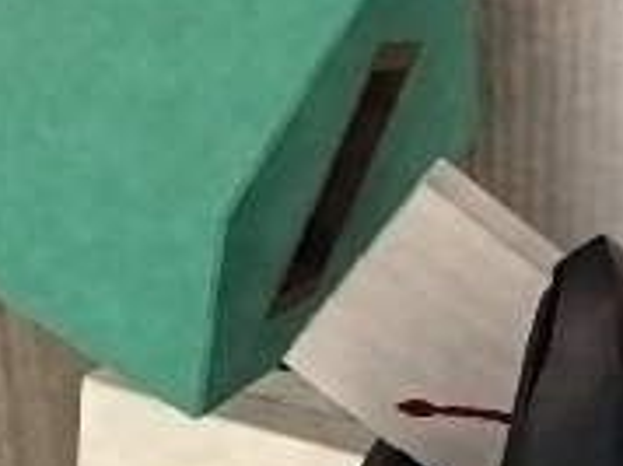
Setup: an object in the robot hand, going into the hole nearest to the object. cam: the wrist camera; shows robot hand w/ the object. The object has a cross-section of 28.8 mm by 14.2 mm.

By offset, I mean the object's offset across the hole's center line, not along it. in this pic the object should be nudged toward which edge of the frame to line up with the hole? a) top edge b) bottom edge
a
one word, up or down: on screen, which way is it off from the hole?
down
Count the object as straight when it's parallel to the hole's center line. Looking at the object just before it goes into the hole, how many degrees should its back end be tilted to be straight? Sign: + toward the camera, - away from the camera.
+13°
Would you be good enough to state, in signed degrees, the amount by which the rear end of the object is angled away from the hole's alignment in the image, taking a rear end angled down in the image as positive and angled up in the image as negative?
+11°
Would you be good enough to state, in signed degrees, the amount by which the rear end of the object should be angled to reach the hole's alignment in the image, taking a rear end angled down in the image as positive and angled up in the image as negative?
-11°
